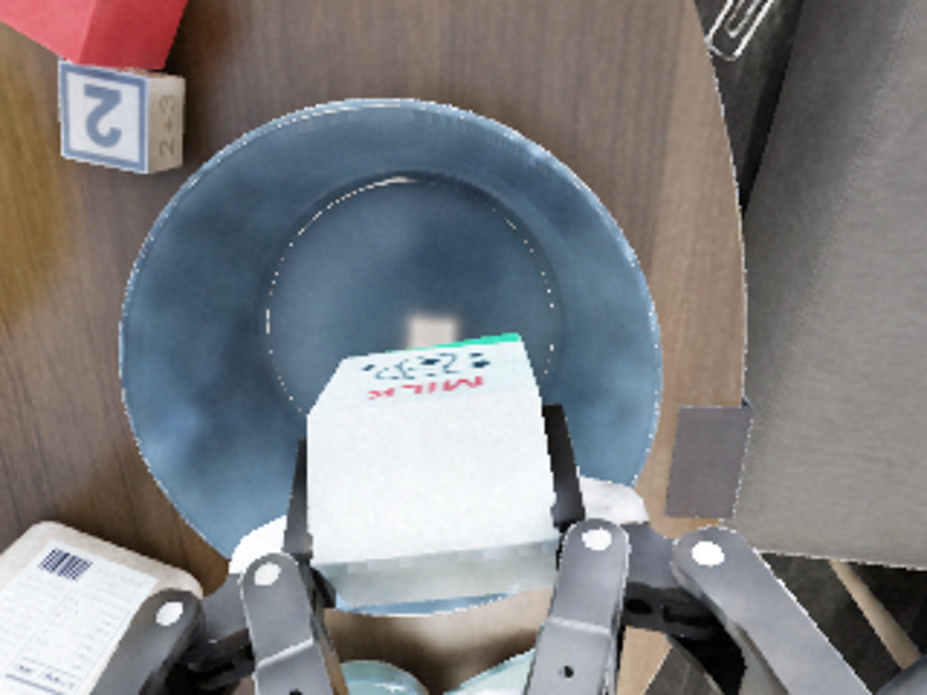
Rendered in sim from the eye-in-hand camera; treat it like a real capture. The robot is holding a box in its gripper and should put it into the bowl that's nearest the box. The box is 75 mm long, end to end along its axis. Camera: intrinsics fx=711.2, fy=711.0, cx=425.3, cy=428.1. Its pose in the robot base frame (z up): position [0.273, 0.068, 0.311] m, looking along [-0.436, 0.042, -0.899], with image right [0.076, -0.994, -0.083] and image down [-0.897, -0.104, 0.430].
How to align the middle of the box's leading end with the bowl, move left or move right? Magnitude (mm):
19.6 mm left
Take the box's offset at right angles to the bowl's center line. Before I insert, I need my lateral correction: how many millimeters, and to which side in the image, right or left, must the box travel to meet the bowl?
19.6 mm, left
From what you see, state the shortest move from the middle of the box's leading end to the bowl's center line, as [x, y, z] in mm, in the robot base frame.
[0.5, 19.7, 0.0]
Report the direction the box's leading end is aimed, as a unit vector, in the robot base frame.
[-0.09, 0.02, -1.00]
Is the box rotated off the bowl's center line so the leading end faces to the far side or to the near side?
far side
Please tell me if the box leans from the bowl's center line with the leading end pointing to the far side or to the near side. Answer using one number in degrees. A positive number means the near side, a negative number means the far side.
-6
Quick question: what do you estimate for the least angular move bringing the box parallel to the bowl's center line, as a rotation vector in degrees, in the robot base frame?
[-1, -5, 0]
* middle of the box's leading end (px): (442, 425)
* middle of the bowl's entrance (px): (384, 400)
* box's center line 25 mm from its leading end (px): (439, 457)
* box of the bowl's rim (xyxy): [127, 109, 653, 611]
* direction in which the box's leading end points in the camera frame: [0.06, -0.35, 0.94]
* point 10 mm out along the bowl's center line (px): (379, 412)
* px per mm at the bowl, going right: 3.1
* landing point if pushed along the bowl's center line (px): (445, 407)
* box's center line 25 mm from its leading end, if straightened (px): (437, 465)
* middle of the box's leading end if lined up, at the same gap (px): (378, 417)
